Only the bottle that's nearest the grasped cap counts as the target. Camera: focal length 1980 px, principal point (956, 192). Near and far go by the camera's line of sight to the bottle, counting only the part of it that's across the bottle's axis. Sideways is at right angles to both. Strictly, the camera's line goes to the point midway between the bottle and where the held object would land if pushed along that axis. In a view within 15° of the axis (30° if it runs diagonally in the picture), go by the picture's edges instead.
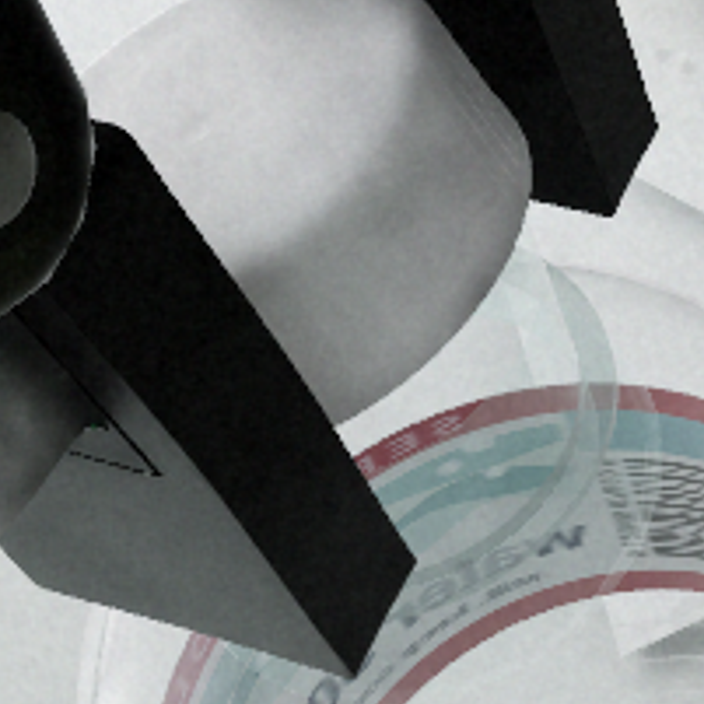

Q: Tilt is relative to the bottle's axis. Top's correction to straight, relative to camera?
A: 12° toward the camera.
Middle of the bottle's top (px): (389, 407)
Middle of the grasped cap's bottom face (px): (311, 258)
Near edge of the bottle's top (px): (477, 580)
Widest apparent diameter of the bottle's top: 469 px
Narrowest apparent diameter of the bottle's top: 357 px
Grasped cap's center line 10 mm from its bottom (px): (207, 141)
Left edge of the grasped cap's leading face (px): (99, 403)
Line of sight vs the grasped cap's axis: 55°
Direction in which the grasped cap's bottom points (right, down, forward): [0.33, 0.64, 0.69]
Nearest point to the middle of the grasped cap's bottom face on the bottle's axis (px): (313, 260)
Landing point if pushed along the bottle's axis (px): (387, 406)
